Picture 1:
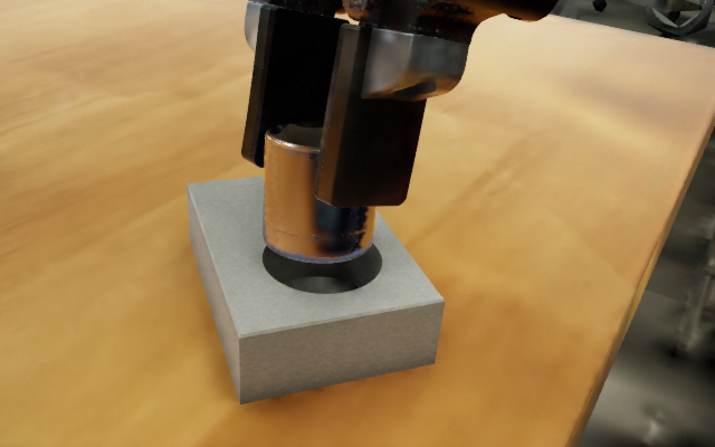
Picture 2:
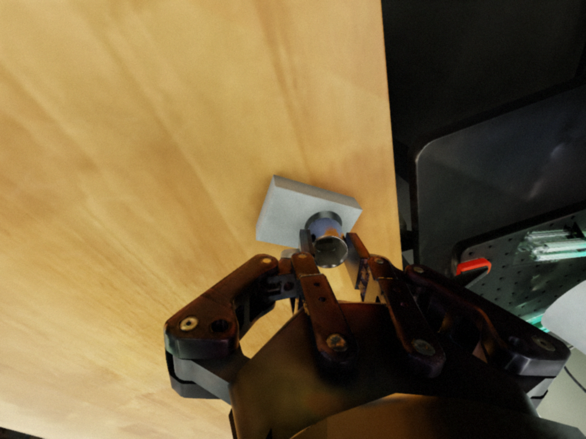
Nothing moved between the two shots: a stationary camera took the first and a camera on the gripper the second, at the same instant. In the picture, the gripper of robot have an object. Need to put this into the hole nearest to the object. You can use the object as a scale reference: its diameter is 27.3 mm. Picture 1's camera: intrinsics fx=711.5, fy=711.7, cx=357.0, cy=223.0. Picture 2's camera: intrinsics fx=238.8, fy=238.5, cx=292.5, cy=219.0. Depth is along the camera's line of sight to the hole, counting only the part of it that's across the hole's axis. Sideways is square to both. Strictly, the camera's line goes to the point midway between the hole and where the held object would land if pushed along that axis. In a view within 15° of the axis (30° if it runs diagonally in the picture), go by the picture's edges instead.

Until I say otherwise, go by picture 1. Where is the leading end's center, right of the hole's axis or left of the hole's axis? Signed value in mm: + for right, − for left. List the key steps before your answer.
Leading end at (317, 244), hole at (322, 257)
Gap along the axis ≈ 4.5 mm
Pushed straight in, it lands at (316, 259)
Its miss has a component of 5.8 px left
Scale that way ≈ 3.99 px/mm
Offset = 5.8 / 3.99 = 1.5 mm
Final answer: -1.5
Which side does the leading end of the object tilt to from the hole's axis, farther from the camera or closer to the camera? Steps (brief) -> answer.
Leading end at (317, 244)
10 mm back along its center line: (319, 205)
If it were straight, that would be at (319, 209)
The difference has a component of 3.9 px farther from the camera
At about 2.08 px/mm, that's 3.9 / 2.08 = 1.9 mm
Its back end leans asin(1.9 / 10) = 11° that way, so its leading end points closer to the camera
Final answer: closer
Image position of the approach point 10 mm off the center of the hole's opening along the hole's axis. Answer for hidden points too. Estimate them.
(324, 223)
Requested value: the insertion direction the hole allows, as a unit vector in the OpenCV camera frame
[-0.07, 0.85, 0.52]
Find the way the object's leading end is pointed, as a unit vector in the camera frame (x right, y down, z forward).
[-0.07, 0.94, 0.35]
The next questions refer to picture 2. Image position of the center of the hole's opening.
(323, 226)
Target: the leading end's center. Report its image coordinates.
(324, 232)
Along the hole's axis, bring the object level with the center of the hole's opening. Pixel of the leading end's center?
(322, 228)
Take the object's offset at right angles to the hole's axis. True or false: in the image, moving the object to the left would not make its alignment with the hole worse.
False
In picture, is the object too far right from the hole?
No
